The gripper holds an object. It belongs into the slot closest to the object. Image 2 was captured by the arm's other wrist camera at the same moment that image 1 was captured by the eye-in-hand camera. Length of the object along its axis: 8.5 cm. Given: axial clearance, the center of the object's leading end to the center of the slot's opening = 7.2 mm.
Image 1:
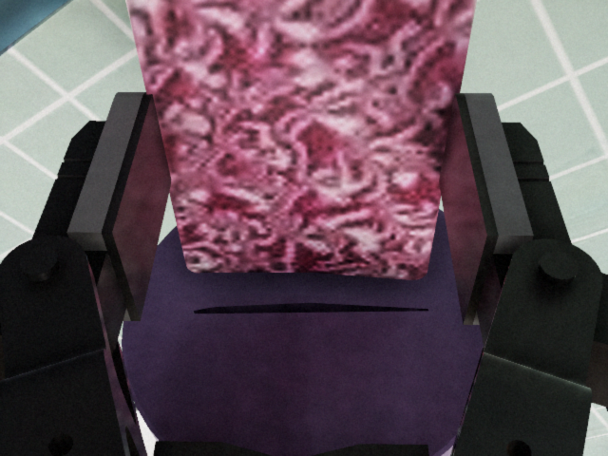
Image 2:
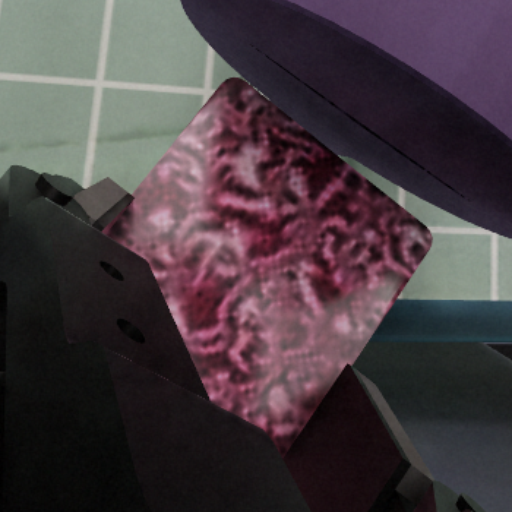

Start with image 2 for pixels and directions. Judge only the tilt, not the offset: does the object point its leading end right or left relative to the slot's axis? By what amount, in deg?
4.1° right
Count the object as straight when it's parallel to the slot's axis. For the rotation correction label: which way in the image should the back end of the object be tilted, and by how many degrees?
Right, 4.1°
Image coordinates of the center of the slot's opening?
x=359, y=123
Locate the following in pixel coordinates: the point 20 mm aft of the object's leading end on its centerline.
x=277, y=232
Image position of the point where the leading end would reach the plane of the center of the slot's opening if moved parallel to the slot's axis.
x=354, y=125
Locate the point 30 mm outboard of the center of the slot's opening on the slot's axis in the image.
x=277, y=251
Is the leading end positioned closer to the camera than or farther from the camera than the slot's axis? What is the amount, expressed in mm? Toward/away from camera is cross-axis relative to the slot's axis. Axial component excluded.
4.6 mm farther
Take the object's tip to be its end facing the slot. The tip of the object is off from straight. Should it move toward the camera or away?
away
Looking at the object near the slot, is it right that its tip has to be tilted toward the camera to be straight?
No
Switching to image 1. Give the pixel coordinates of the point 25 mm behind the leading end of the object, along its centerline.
x=305, y=199
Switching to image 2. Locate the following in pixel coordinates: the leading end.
x=336, y=153
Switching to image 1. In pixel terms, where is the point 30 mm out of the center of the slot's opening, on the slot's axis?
x=299, y=229
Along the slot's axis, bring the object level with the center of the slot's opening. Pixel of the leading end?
x=308, y=291
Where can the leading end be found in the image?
x=306, y=274
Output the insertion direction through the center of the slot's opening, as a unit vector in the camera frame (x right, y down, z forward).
[0.07, 0.63, 0.78]
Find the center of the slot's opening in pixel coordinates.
x=309, y=307
